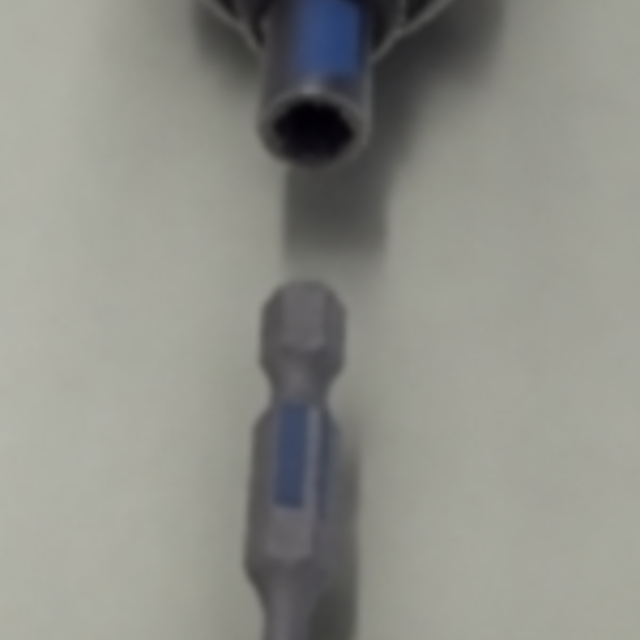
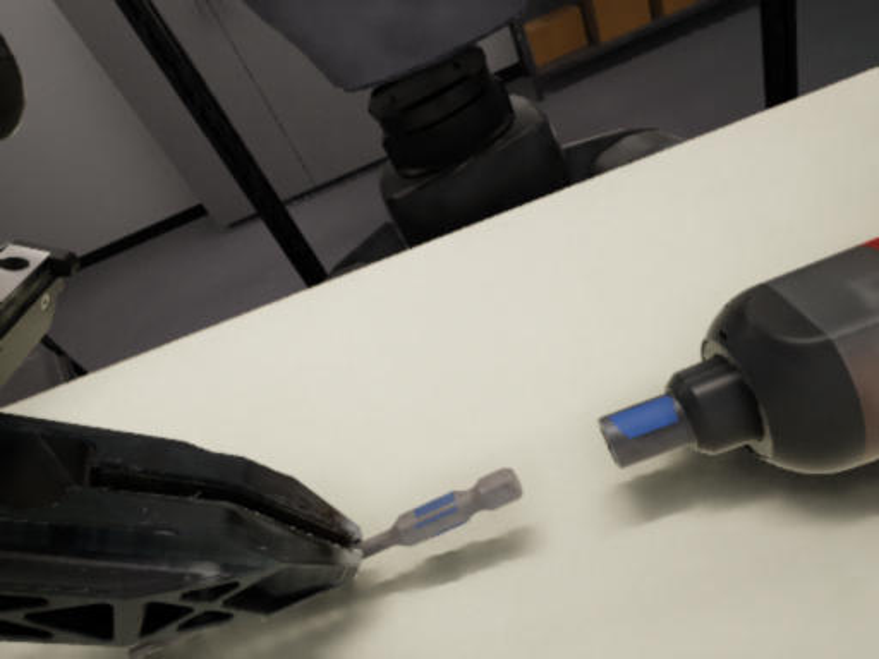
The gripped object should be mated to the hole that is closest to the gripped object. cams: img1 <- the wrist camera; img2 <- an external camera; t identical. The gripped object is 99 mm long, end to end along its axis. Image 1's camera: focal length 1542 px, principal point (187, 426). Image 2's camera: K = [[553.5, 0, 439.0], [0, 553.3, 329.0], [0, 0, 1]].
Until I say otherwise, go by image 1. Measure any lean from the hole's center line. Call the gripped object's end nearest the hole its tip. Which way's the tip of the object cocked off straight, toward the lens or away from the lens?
Toward

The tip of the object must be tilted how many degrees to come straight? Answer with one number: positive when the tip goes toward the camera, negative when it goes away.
-6°
